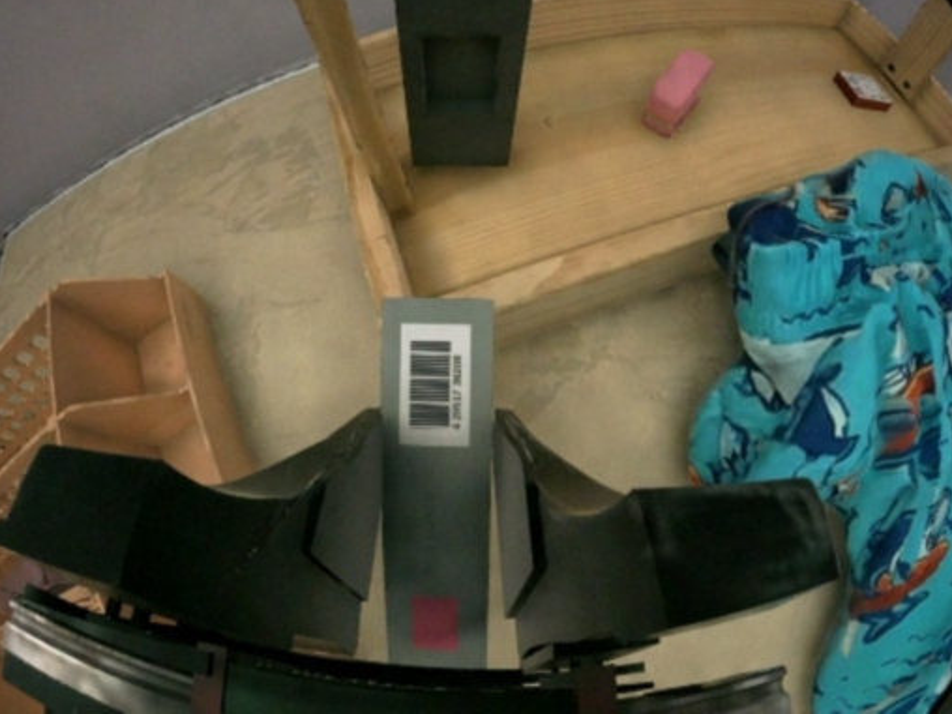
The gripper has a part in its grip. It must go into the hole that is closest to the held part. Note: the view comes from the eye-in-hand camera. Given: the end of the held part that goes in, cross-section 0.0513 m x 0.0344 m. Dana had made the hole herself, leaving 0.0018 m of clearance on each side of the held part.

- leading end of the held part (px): (441, 311)
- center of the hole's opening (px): (459, 77)
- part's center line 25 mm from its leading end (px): (439, 380)
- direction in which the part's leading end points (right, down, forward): [0.02, -1.00, 0.07]
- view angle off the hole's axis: 38°
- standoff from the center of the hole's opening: 128.5 mm
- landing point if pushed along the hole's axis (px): (449, 79)
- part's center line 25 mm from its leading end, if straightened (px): (440, 378)
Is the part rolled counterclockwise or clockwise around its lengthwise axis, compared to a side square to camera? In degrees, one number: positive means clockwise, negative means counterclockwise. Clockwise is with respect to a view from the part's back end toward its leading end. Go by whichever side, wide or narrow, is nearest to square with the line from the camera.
-3
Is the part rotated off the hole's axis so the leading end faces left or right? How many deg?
1° right
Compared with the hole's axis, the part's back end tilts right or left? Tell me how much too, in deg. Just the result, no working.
1° left
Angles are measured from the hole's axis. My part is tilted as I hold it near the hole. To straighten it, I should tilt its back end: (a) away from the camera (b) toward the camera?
b
